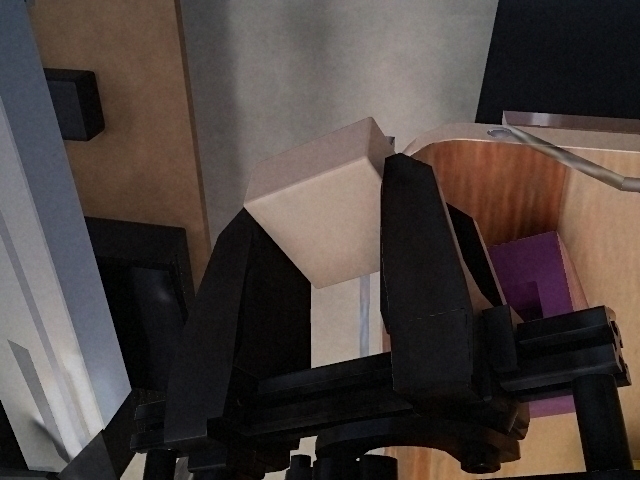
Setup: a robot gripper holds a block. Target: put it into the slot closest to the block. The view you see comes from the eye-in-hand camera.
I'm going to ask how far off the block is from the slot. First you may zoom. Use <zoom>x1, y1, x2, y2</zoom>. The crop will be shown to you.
<zoom>250, 140, 590, 480</zoom>
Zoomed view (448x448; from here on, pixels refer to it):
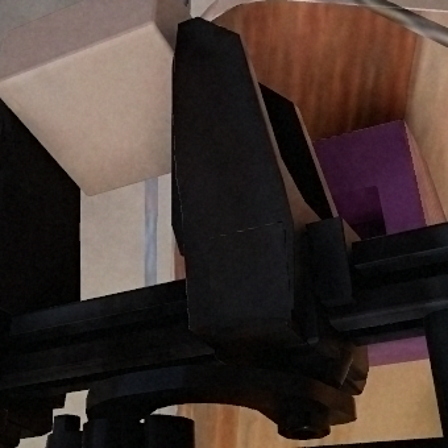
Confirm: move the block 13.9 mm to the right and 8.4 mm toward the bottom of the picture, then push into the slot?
No. Tilt the block's tail end 4° to the right and 17° toward the bottom of the picture, pivoting on its leading end. Then make that move, and guide it straight in.
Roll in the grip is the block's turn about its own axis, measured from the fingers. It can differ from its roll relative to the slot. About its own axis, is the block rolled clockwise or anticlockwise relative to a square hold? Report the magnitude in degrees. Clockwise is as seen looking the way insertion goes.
anticlockwise, 1°
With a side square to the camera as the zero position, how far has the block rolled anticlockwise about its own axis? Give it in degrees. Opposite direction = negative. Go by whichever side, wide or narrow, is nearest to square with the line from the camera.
-30
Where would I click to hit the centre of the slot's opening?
(305, 237)
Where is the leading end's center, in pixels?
(164, 147)
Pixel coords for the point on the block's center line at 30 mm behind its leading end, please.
(74, 30)
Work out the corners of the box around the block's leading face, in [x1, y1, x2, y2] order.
[88, 94, 243, 199]
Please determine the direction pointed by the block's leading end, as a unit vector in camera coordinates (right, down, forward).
[0.52, 0.62, 0.58]
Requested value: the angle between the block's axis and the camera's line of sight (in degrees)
51°
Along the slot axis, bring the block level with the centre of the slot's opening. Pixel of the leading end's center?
(234, 210)
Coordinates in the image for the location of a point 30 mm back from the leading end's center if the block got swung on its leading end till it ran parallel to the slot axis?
(80, 72)
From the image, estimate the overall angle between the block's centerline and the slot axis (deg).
18°
